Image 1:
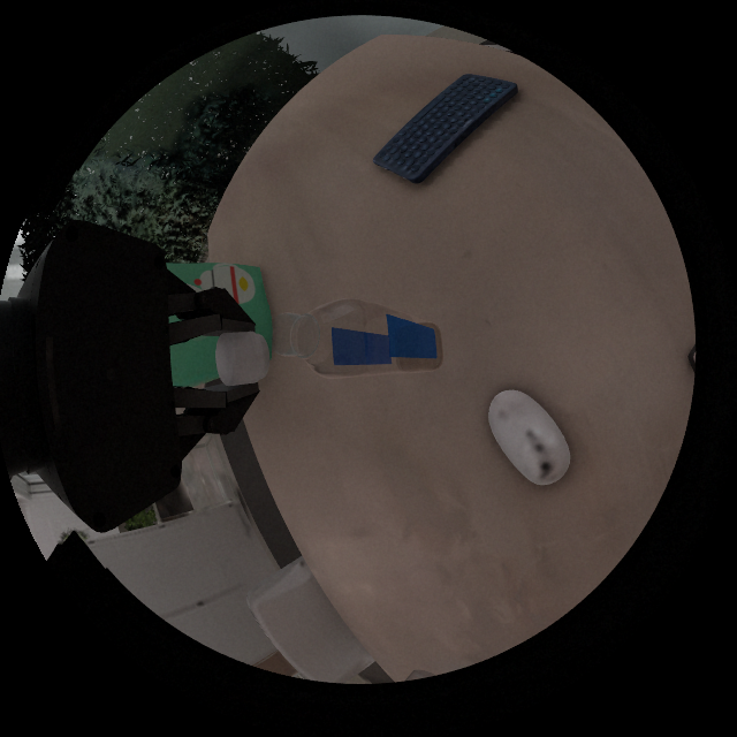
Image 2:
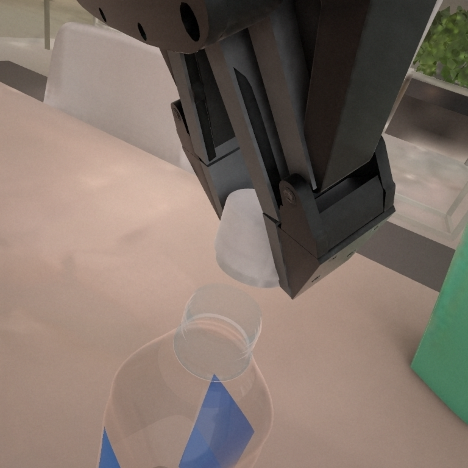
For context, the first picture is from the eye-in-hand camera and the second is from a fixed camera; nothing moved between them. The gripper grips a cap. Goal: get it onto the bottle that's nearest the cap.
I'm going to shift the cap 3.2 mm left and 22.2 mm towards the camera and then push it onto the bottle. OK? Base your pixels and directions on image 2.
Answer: Not yet. Tilt the cap's tail end 5° towards the camera, pivoting on its leading end. Then make that move, and slide it straight on.
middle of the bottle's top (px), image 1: (284, 334)
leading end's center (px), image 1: (258, 356)
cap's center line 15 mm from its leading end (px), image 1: (237, 358)
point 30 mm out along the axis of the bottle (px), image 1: (240, 330)
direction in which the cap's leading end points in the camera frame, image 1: [0.60, -0.10, 0.79]
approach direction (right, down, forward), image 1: [0.57, -0.02, 0.82]
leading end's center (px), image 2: (252, 264)
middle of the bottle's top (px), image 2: (224, 313)
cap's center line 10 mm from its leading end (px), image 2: (260, 241)
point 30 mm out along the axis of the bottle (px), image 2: (250, 242)
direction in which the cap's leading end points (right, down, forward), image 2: [-0.25, 0.85, 0.46]
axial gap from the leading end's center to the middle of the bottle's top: 7.3 mm
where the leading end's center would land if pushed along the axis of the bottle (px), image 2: (247, 278)
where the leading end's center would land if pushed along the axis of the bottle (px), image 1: (267, 356)

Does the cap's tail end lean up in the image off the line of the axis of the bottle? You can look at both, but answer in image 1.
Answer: no

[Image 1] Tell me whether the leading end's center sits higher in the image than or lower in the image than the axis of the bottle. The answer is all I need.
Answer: lower

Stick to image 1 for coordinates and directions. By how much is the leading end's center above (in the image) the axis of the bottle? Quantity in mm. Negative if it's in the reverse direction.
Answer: -14.5
